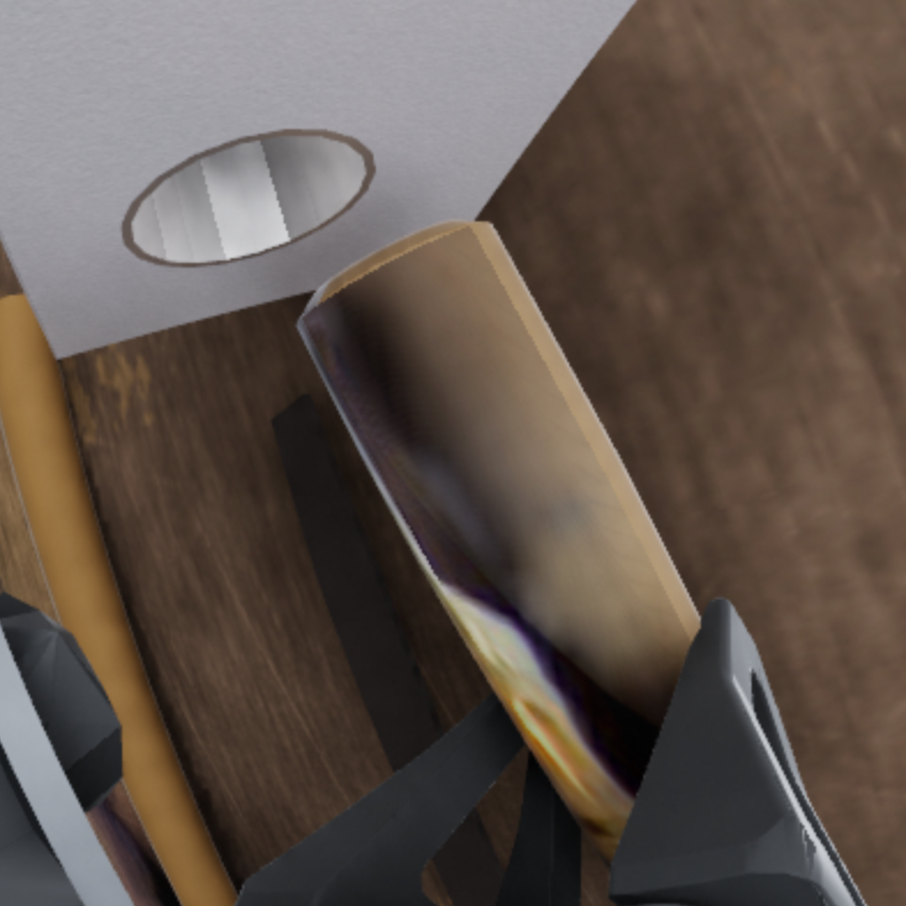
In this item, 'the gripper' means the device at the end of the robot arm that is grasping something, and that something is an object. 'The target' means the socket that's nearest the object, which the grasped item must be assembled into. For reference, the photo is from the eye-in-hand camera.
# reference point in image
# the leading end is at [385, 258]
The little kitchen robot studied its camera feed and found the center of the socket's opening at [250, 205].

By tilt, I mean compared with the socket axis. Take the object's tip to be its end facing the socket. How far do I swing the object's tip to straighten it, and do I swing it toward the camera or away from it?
11°, away from the camera
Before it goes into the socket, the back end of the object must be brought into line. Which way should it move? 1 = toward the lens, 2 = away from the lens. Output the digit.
1
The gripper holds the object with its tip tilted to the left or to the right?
The tip is tilted to the left.
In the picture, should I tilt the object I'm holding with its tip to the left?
No
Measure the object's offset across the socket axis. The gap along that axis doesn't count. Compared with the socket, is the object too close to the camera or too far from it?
Too close
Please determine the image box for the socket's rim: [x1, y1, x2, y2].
[131, 136, 364, 262]
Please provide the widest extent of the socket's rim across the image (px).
242
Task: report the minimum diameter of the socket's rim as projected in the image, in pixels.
107
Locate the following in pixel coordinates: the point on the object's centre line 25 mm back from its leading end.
[458, 397]
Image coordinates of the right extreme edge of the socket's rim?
[365, 166]
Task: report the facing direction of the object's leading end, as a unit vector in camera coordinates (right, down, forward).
[-0.46, -0.88, -0.11]
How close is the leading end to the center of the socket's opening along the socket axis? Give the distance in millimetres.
18.3 mm
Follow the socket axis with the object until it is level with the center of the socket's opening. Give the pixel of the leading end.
[352, 162]
